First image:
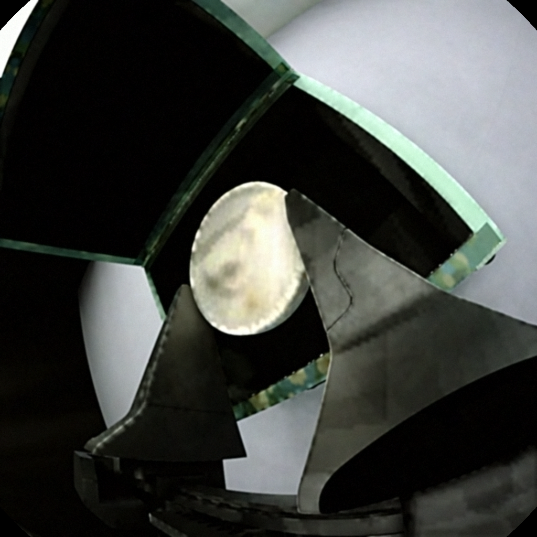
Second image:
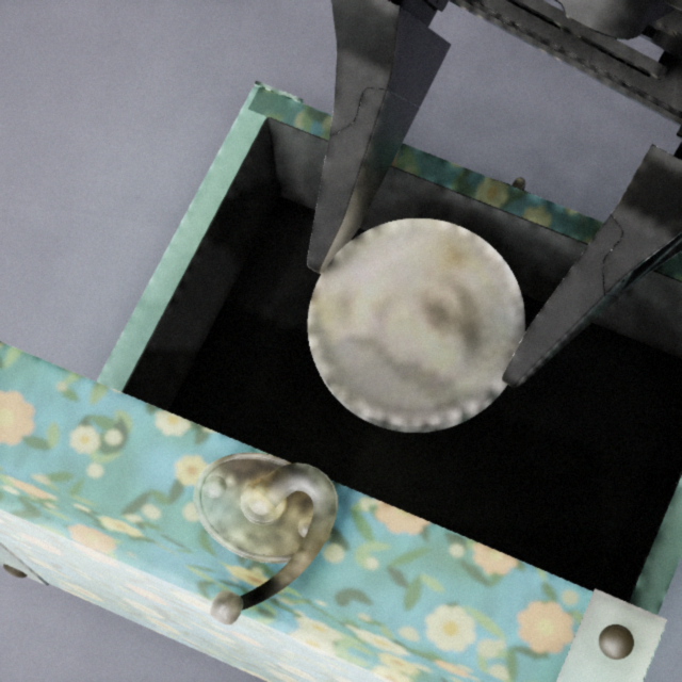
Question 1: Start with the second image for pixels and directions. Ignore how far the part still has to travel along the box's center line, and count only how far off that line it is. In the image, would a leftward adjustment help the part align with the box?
No

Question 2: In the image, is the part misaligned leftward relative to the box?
Yes

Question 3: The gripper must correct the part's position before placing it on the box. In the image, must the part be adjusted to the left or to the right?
To the right

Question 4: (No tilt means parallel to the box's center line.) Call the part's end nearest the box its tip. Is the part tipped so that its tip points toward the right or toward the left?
Its tip points toward the right.

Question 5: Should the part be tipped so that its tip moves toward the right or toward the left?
Its tip should move toward the left.

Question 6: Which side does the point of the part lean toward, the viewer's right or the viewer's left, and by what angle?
The viewer's right, 4°

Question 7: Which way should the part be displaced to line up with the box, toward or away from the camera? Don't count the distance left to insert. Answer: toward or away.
toward

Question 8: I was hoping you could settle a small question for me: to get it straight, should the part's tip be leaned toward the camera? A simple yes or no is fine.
Yes

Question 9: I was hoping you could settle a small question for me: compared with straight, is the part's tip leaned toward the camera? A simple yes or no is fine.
No

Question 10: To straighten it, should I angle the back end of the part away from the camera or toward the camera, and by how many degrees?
Away from the camera, 5 degrees
